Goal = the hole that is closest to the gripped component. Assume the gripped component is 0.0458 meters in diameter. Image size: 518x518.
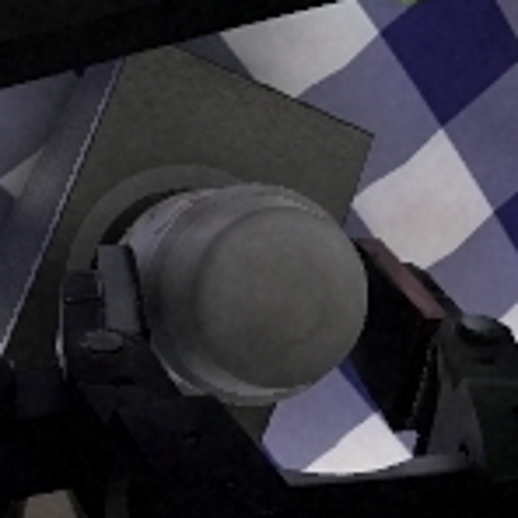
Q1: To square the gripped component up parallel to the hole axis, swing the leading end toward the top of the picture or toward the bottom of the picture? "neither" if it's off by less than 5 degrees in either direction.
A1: neither
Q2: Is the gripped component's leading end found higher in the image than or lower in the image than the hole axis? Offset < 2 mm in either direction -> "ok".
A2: ok
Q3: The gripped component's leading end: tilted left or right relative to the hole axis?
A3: Right
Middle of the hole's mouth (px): (185, 284)
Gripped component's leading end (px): (207, 288)
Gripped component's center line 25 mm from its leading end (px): (228, 291)
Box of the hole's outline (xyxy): [89, 187, 276, 380]
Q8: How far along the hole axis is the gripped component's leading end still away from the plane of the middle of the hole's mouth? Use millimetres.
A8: Hard to tell from nearly end-on: roughly 0 to 16 mm. A side view would settle it.
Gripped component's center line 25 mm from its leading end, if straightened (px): (239, 293)
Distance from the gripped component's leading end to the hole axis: 2 mm
